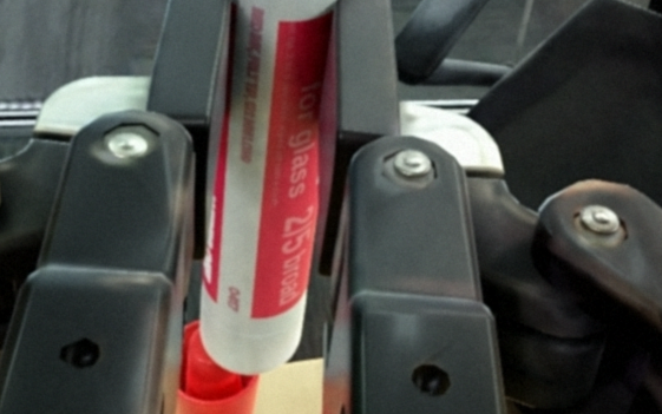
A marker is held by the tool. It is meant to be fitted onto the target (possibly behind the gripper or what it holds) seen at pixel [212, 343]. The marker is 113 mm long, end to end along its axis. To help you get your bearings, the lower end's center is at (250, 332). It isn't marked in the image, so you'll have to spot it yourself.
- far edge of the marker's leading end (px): (248, 291)
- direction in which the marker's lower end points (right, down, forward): [-0.10, 0.71, 0.69]
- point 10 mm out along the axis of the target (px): (210, 311)
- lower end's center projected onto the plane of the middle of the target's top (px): (250, 352)
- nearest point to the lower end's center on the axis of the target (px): (211, 323)

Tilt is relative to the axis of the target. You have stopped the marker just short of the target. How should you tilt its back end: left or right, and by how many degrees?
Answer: Left, 3°

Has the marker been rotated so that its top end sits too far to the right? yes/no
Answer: yes

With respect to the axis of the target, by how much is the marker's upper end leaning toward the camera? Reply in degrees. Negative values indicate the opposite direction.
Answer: 1

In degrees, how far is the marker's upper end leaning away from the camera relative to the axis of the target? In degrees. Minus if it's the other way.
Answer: -1

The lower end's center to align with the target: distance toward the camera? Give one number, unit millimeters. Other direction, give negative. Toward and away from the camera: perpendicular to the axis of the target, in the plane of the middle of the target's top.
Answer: -2

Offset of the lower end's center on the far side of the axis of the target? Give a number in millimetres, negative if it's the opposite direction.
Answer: -2

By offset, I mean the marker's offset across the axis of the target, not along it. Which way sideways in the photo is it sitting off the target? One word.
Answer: right

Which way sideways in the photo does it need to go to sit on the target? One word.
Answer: left
